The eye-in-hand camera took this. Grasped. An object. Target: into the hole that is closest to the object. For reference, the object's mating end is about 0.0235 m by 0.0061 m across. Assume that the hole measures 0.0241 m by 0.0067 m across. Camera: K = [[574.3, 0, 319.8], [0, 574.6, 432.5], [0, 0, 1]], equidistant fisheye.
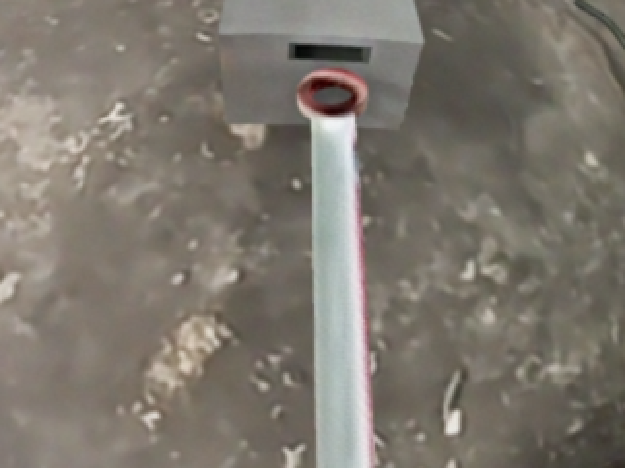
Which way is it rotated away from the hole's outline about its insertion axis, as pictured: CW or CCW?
CCW
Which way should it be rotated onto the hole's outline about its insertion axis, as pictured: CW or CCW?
CW
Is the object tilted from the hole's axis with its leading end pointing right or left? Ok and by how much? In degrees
0 deg
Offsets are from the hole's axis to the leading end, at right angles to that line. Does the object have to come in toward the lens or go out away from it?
in
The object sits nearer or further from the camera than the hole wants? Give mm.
Further, 5.8 mm.
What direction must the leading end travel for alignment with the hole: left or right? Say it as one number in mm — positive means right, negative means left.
0.0
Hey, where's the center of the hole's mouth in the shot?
(329, 52)
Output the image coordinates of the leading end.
(331, 74)
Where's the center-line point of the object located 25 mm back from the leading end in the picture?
(333, 122)
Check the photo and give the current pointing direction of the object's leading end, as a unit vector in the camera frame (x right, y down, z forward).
[-0.02, -0.97, 0.25]
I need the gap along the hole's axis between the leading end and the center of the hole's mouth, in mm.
5.7 mm
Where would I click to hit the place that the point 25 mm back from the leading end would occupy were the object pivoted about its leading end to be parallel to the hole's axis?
(333, 121)
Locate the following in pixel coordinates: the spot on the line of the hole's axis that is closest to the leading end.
(330, 62)
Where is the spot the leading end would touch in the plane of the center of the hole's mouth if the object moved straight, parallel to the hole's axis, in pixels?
(330, 64)
